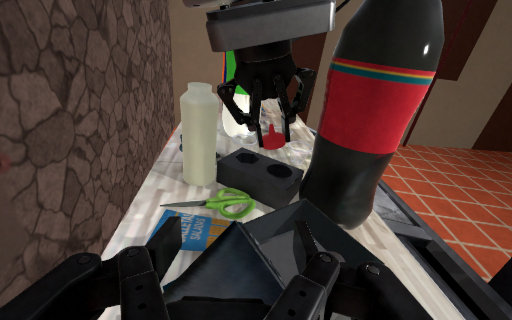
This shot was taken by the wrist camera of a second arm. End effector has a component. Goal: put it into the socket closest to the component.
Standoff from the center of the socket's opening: 41.8 mm
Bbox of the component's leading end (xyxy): [261, 138, 285, 149]
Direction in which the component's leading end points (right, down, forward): [0.15, 0.85, 0.50]
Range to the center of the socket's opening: 38.4 cm
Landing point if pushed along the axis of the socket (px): (269, 166)
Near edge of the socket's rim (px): (278, 177)
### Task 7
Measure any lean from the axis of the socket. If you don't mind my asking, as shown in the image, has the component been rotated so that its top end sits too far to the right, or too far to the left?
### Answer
Its top end sits 14.6° too far to the left.
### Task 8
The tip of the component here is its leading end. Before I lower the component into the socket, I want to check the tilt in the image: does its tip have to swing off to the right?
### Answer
No
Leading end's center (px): (273, 143)
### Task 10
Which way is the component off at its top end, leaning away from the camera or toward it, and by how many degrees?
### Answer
Toward the camera, 5.0°
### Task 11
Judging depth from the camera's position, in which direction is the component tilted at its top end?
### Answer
Toward the camera's position
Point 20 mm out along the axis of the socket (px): (281, 160)
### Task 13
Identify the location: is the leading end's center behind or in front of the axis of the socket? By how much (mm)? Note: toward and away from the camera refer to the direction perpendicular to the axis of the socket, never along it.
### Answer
Hard to tell from this view: probably between 0.0 mm and 15.0 mm behind. I'd look again from closer, or from another side.
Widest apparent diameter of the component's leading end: 25 px
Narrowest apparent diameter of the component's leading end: 11 px
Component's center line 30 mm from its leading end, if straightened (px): (276, 126)
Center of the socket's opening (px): (279, 170)
